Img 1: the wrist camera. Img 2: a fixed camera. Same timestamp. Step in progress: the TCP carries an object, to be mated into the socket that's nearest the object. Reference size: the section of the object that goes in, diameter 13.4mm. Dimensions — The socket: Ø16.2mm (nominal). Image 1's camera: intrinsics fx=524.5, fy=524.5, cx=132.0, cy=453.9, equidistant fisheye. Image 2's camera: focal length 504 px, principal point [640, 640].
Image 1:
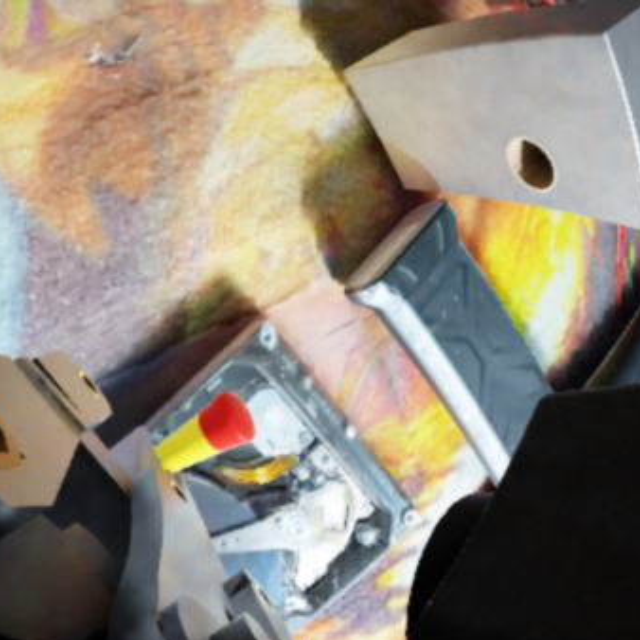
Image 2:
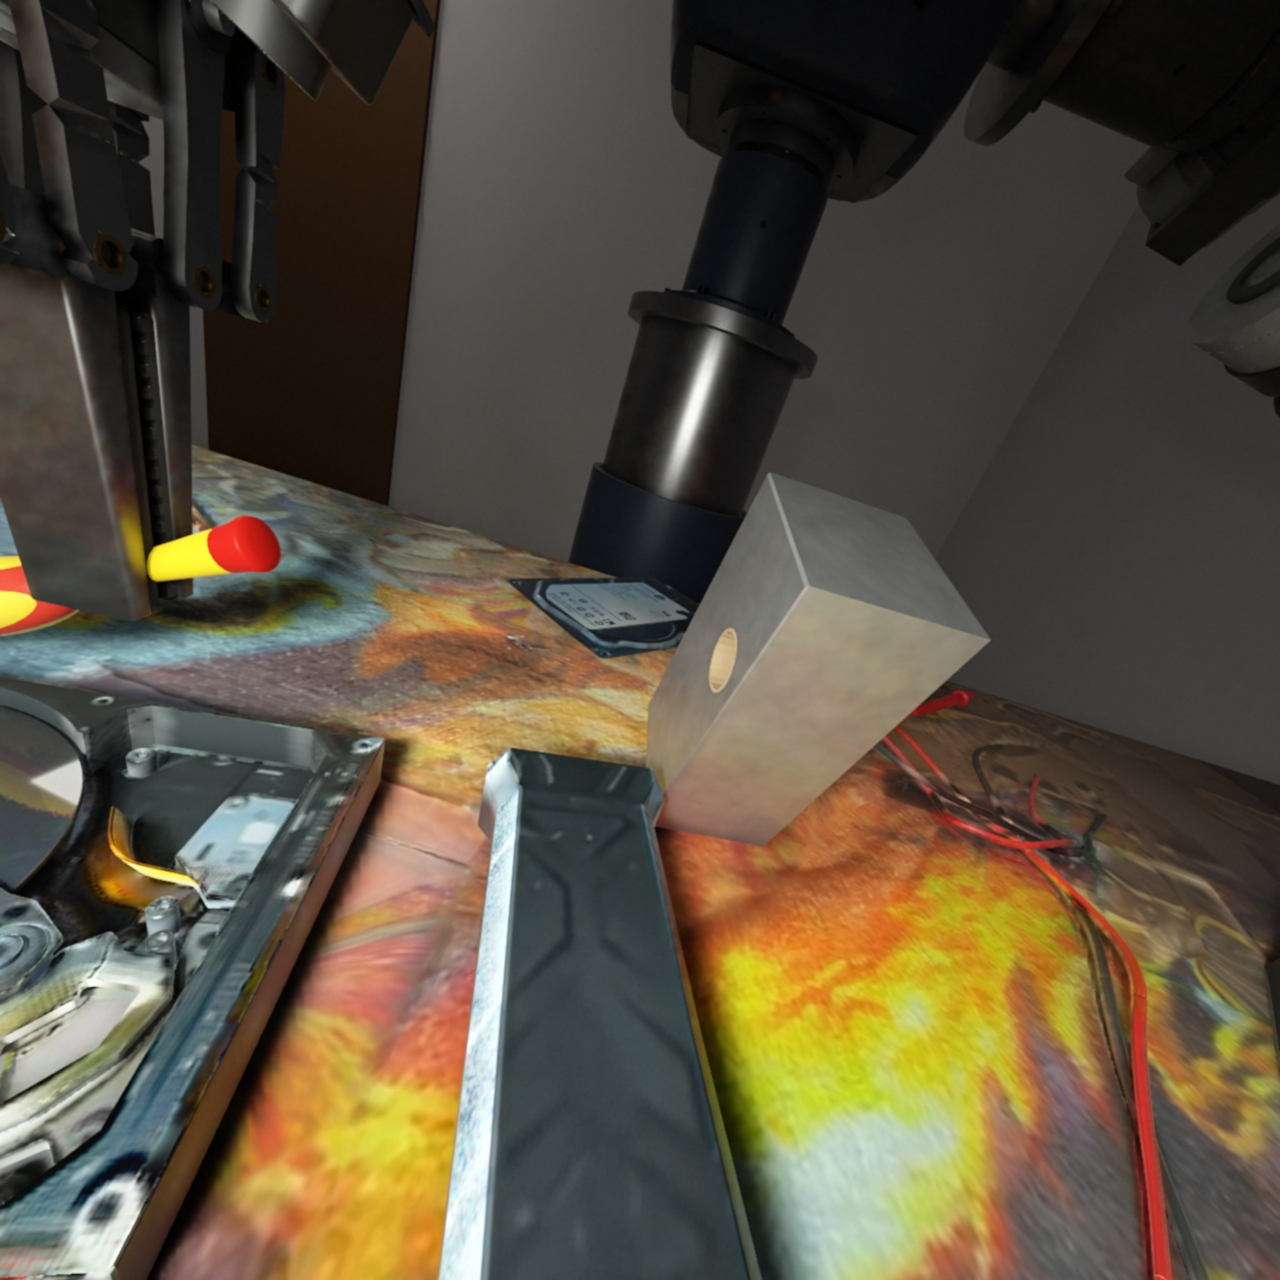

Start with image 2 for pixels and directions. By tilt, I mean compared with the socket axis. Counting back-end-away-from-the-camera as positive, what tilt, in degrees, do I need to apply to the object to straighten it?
-12.6 degrees
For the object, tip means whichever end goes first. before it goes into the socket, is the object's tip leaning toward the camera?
yes
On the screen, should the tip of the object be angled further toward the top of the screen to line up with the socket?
No
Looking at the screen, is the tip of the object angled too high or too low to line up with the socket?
Too high
